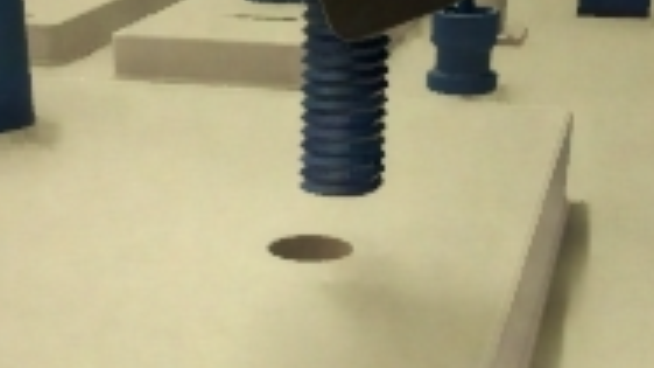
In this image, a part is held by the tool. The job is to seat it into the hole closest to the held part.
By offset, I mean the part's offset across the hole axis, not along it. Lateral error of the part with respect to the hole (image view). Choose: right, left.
Right
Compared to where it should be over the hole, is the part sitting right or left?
right
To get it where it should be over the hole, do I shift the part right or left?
left
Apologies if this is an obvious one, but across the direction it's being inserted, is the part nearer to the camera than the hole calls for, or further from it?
nearer
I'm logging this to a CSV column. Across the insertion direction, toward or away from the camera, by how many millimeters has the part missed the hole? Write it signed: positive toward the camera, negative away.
8.4
